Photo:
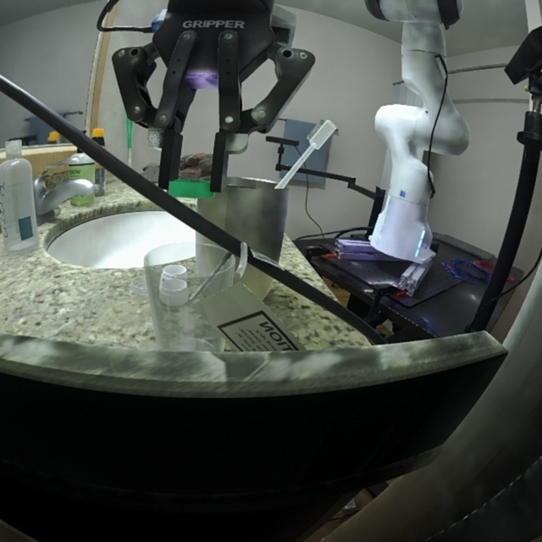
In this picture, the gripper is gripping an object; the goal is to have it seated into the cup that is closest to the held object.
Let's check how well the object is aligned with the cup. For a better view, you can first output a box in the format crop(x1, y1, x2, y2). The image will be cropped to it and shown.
crop(120, 150, 290, 320)
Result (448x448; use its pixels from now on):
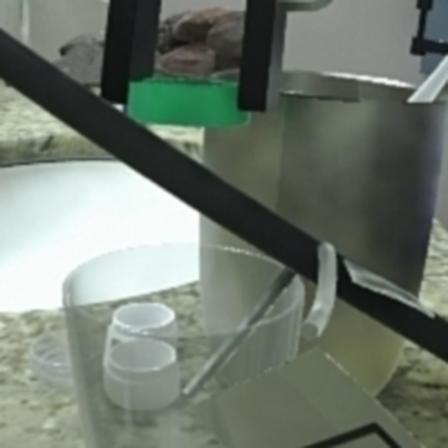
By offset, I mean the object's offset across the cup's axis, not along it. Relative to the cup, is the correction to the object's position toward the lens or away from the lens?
Toward the lens
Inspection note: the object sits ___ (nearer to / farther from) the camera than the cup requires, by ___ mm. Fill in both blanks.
Farther from, 31.0 mm
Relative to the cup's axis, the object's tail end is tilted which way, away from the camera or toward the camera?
Away
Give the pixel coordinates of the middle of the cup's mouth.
(183, 282)
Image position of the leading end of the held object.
(188, 120)
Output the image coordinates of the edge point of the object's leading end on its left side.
(126, 118)
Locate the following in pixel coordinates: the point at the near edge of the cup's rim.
(182, 332)
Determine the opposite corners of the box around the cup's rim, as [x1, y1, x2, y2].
[69, 244, 297, 332]
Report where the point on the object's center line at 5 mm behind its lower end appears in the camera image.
(189, 100)
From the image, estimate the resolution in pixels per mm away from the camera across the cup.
1.7
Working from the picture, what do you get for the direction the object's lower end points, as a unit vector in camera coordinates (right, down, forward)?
[-0.11, 0.93, 0.34]
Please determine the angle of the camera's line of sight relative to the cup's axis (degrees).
68°
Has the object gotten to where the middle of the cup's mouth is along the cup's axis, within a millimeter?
No
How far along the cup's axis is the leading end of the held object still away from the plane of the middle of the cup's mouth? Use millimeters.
30.0 mm
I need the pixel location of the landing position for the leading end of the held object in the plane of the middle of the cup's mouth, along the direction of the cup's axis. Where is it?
(183, 237)
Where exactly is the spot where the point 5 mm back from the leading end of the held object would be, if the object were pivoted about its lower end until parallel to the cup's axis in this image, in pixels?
(189, 100)
